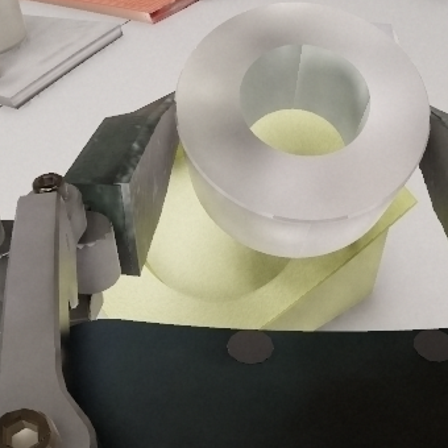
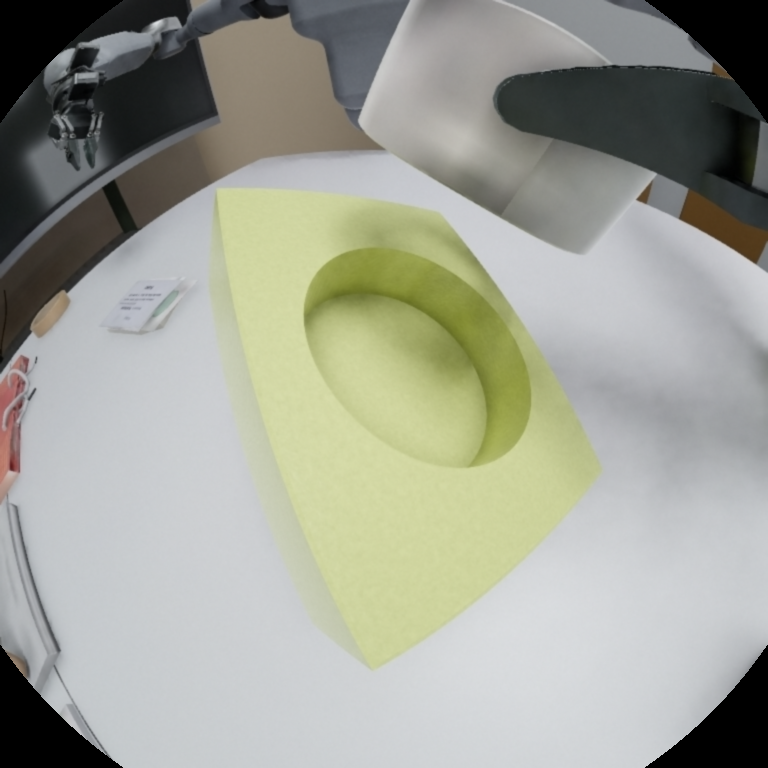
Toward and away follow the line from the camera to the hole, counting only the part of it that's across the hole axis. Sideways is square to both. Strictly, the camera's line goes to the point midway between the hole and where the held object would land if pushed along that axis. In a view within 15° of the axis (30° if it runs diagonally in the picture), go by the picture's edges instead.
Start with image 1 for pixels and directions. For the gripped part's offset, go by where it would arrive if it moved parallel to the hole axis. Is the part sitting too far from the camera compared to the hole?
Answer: Yes

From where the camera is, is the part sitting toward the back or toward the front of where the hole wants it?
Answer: back

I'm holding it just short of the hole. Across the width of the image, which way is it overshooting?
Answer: To the right.

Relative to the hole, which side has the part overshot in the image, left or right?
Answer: Right

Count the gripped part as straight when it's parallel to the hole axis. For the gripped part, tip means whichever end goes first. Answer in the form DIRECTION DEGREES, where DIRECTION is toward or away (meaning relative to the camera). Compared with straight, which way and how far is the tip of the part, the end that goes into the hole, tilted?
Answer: toward 4

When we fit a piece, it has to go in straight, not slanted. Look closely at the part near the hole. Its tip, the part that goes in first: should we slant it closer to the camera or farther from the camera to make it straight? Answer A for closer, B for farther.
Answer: B
